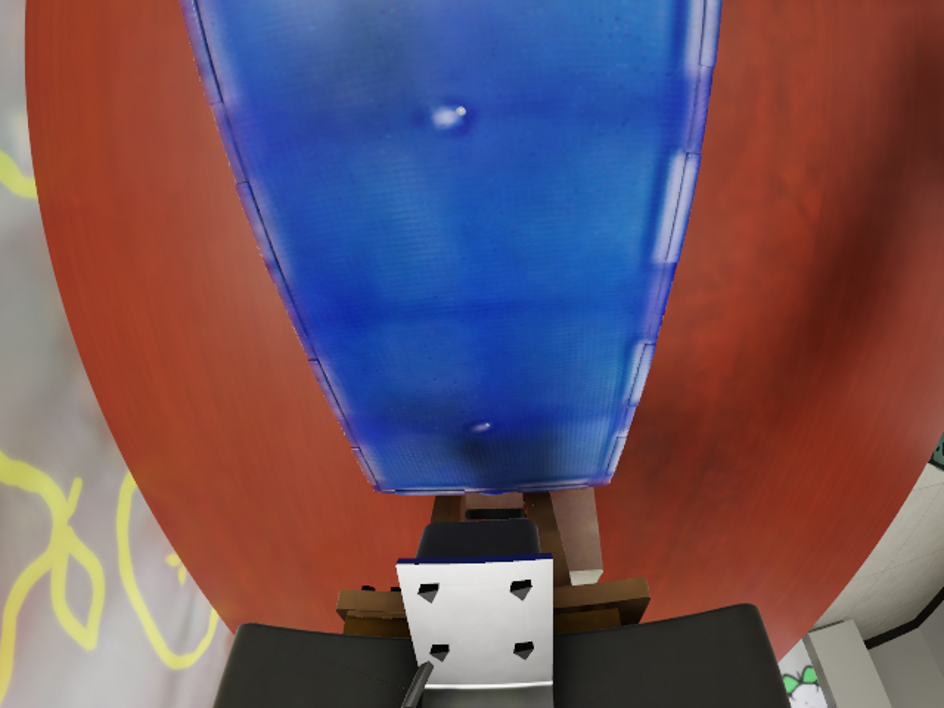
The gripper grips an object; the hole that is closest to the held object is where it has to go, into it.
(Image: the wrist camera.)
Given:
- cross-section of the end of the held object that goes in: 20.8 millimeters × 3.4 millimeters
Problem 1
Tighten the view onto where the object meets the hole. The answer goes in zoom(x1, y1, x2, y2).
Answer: zoom(400, 370, 620, 590)
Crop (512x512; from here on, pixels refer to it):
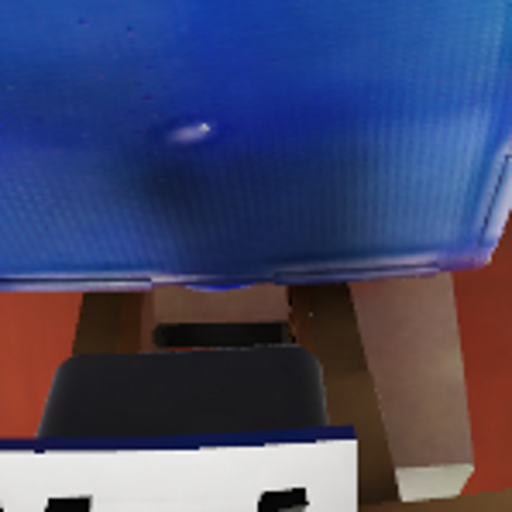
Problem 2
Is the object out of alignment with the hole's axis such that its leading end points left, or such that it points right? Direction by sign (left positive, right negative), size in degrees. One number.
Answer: 0
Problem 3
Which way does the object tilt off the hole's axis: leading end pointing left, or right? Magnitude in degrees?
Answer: 0°
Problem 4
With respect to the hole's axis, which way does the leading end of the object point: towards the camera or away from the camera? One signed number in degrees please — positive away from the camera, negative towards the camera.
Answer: 1
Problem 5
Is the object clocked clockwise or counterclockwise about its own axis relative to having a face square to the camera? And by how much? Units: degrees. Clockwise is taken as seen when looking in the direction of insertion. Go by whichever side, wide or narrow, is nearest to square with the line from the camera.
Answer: clockwise, 2°
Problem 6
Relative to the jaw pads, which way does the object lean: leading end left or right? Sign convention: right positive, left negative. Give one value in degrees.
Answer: -2
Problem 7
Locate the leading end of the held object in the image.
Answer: (220, 283)
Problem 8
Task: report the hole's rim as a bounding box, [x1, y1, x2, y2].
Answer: [161, 322, 288, 346]
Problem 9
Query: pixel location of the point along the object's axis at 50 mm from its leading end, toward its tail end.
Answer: (207, 99)
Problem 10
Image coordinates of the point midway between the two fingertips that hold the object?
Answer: (216, 235)
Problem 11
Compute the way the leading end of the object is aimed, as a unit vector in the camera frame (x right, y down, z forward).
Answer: [0.07, 0.69, 0.72]
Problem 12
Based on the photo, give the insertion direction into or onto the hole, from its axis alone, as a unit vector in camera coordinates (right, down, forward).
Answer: [0.08, 0.70, 0.71]
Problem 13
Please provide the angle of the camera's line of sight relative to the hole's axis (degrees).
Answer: 25°
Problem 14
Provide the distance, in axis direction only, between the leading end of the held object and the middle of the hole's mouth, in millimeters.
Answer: 16.0 mm
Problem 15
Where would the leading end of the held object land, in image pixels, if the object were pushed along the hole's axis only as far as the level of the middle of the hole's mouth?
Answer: (223, 326)
